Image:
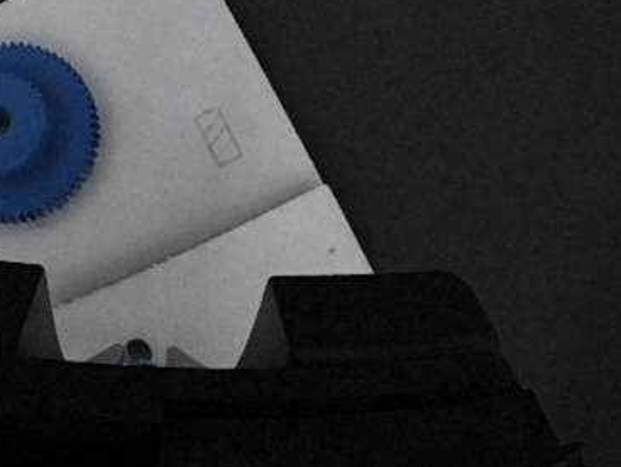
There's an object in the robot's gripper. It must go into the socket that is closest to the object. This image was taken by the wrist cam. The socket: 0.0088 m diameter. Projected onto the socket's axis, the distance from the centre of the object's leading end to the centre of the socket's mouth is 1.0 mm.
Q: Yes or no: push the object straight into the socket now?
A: No. Swing the object's rear end 6.7 deg left, pivoting on its leading end. Shift the object 1 mm left and 5 mm up in the image. Then slide it straight in.
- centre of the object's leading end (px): (140, 370)
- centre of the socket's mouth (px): (136, 353)
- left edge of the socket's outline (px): (121, 353)
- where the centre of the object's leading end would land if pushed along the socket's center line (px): (141, 369)
